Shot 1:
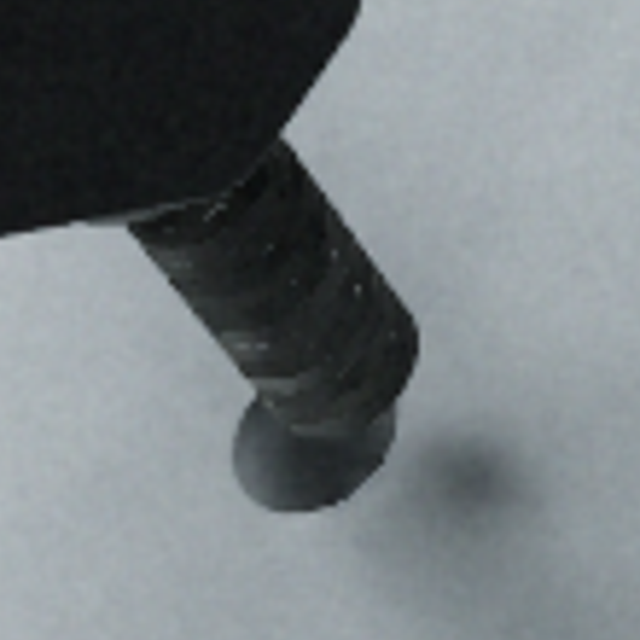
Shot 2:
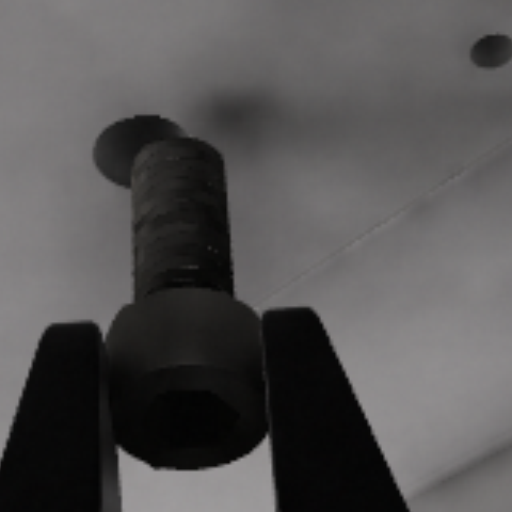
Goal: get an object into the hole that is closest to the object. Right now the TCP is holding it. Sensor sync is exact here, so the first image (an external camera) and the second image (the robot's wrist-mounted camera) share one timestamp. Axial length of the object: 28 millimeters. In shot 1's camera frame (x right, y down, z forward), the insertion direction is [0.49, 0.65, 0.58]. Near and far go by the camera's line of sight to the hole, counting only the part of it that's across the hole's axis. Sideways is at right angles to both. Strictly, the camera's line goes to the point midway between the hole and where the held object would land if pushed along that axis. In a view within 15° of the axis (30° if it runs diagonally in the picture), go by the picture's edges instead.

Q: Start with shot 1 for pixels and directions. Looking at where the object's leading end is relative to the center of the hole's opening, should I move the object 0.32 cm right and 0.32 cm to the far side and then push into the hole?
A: No. That move goes the wrong way. Move the object 0.32 cm left and 0.32 cm to the far side. Then guide it straight in.
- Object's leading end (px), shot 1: (345, 368)
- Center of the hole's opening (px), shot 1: (313, 431)
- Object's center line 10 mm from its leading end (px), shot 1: (254, 247)
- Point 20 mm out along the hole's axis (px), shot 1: (124, 199)
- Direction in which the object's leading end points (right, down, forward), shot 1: [0.48, 0.66, 0.58]
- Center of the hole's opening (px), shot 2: (143, 153)
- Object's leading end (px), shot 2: (177, 167)
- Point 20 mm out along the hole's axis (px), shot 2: (148, 318)
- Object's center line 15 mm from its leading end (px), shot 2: (183, 292)
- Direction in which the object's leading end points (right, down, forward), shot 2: [0.02, -0.70, 0.72]
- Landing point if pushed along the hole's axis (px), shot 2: (175, 125)
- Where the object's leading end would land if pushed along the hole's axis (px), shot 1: (393, 429)
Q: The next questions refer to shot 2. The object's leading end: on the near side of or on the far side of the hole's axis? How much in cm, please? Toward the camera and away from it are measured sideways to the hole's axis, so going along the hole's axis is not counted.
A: 0.33 cm to the near side
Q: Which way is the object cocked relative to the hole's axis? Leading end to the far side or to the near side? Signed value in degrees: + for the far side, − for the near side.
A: 1
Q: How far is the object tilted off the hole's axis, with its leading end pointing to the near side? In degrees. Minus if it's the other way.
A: -1
